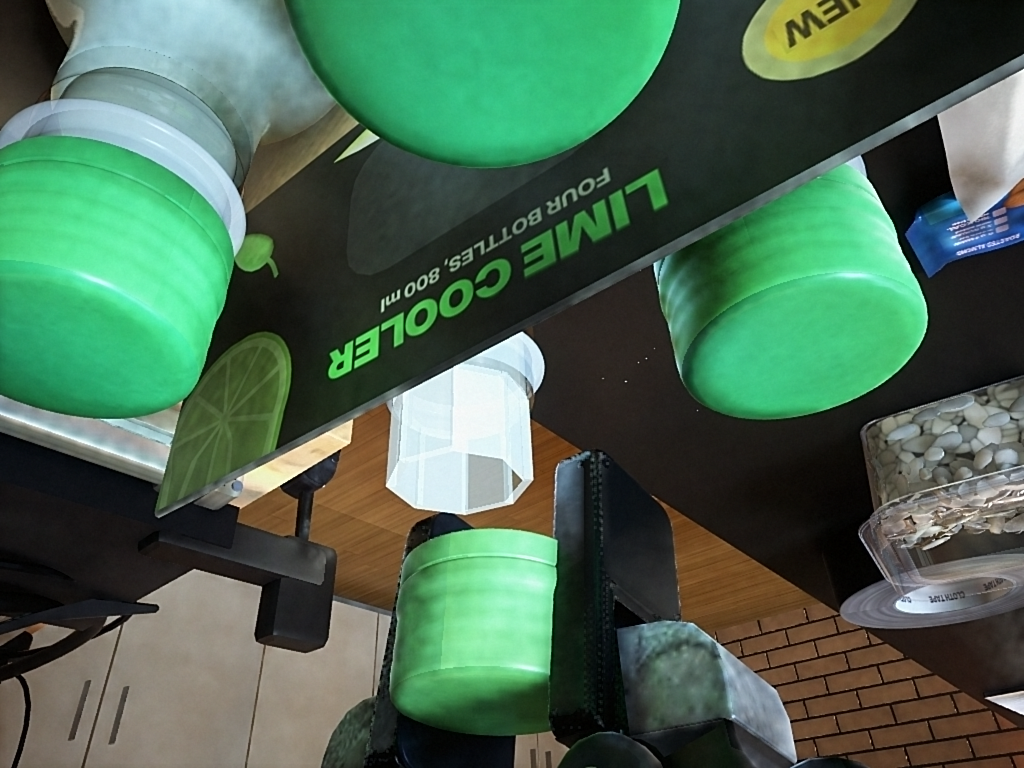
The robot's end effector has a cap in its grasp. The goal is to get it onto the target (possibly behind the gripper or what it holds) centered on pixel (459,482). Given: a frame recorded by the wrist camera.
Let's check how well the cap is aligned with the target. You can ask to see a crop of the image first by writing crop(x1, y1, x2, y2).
crop(280, 338, 710, 768)
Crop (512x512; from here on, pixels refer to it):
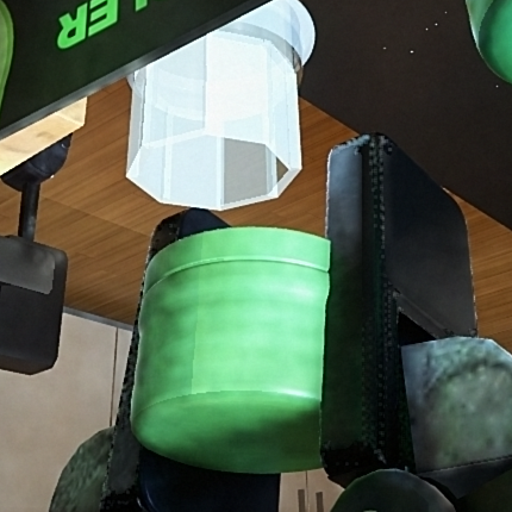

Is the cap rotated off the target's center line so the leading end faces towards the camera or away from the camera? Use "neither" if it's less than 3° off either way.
Away

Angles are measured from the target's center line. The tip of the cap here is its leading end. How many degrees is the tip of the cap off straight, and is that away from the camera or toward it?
5°, away from the camera

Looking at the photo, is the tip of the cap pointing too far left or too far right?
It's pointing too far right.

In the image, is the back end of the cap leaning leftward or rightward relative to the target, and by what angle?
Leftward, 4°

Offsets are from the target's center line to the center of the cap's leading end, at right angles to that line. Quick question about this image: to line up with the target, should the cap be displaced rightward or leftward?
It should be displaced leftward.

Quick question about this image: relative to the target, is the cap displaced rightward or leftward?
It's displaced rightward.

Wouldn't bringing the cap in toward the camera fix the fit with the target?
Yes
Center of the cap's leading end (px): (258, 282)
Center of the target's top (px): (213, 172)
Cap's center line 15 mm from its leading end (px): (253, 417)
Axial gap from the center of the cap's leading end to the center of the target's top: 12.2 mm
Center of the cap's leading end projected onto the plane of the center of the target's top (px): (256, 186)
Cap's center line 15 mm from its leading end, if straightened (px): (262, 421)
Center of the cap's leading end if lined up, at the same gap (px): (212, 270)
